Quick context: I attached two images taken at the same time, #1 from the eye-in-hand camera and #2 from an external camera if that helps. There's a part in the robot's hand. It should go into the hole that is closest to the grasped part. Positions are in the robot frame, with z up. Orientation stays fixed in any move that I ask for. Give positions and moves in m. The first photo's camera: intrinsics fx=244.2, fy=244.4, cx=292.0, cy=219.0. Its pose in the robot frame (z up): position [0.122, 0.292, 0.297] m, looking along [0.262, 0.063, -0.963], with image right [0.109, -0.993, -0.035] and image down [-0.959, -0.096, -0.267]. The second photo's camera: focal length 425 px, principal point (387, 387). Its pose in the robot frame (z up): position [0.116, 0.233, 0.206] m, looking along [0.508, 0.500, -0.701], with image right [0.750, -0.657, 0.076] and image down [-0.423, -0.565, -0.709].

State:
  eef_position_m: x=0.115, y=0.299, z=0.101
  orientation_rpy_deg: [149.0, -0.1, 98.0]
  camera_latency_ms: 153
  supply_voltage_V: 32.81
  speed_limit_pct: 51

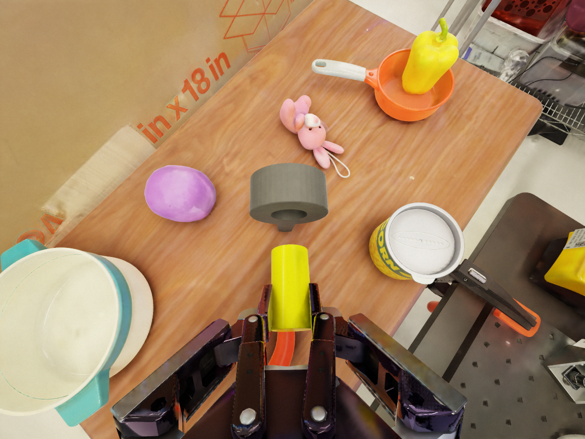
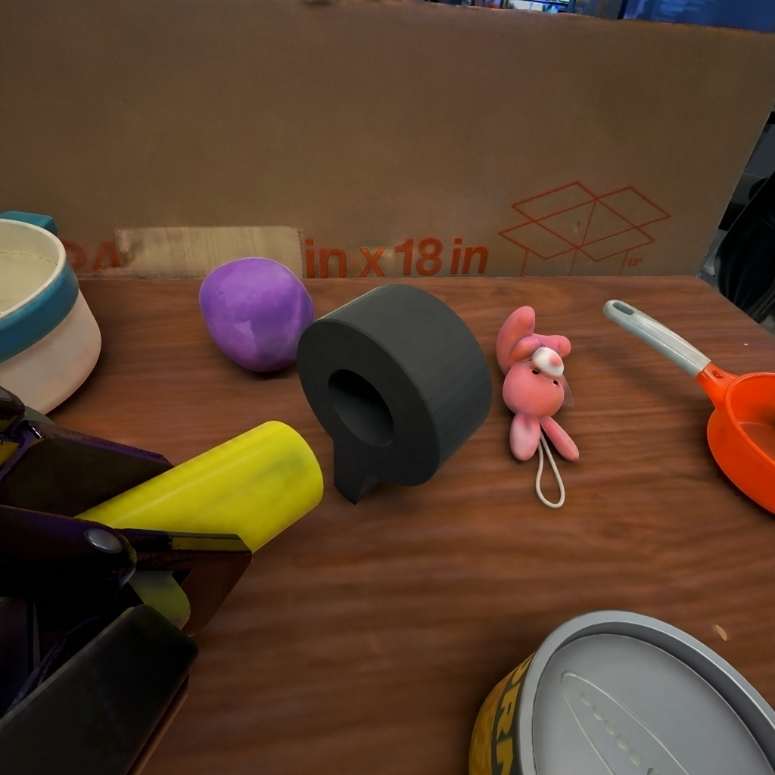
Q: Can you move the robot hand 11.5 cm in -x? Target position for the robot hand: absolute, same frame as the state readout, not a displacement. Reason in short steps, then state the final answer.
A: Now at x=0.115, y=0.299, z=0.101
Move by x=-0.115, y=0.000, z=0.000
x: 0.115 - 0.115 = 0.000
y: 0.299 + 0.000 = 0.299
z: 0.101 + 0.000 = 0.101
Answer: x=0.000, y=0.299, z=0.101

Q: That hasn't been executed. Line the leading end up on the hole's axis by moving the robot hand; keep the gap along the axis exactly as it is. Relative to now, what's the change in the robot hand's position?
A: x=0.000, y=0.000, z=0.002

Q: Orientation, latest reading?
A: [149.0, -0.1, 98.0]
